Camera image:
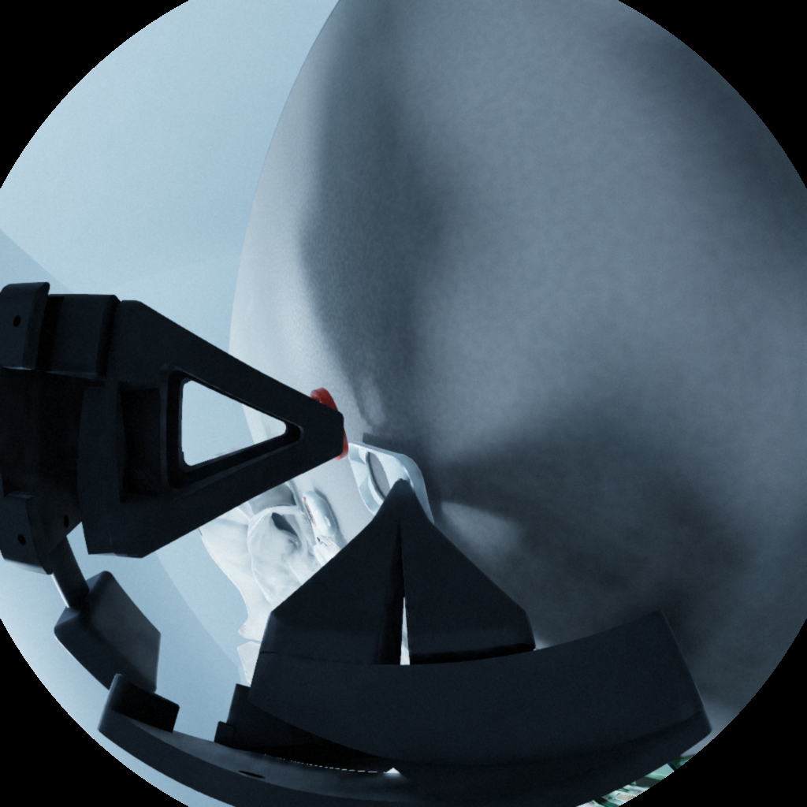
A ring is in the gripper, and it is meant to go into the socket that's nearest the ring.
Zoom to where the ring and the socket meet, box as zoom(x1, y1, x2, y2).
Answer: zoom(170, 180, 550, 560)
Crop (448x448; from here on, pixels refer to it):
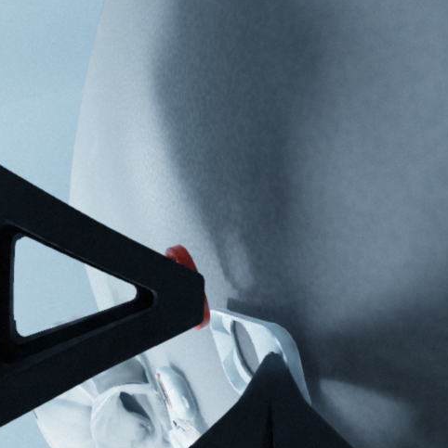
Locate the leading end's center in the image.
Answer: [191, 285]
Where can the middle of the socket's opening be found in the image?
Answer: [249, 364]
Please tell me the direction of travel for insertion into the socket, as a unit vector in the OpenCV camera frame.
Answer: [0.81, -0.29, 0.51]
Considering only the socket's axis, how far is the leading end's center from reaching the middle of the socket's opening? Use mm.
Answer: 8.9 mm
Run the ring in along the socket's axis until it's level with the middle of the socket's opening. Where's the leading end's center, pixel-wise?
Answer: [215, 277]
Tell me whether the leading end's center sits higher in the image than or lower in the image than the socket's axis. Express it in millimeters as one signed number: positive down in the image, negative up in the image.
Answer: -31.6
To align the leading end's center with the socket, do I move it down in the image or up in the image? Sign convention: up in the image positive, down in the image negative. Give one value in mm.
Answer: -31.6
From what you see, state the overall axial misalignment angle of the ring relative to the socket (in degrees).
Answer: 1.2°
